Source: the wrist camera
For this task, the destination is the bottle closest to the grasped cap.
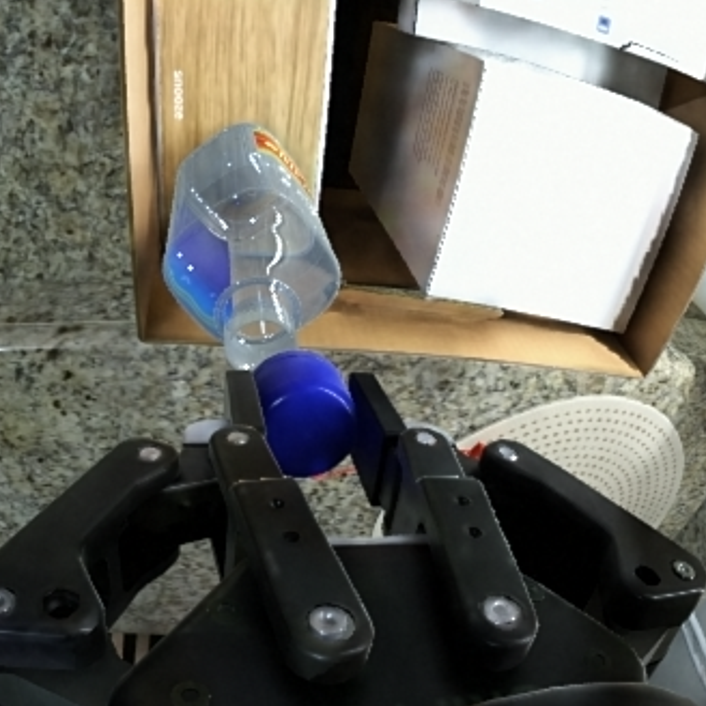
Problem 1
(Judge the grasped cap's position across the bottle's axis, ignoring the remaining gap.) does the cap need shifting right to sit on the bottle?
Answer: no

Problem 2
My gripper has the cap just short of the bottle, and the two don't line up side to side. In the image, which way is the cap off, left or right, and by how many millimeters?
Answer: Right, 7.9 mm

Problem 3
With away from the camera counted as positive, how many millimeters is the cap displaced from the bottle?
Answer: -3.8 mm

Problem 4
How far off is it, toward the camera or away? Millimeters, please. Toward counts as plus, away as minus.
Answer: +3.8 mm

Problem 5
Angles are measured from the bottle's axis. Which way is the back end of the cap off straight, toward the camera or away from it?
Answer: Toward the camera, by 12.3°.

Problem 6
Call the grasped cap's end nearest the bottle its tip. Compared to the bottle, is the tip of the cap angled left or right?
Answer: Left.
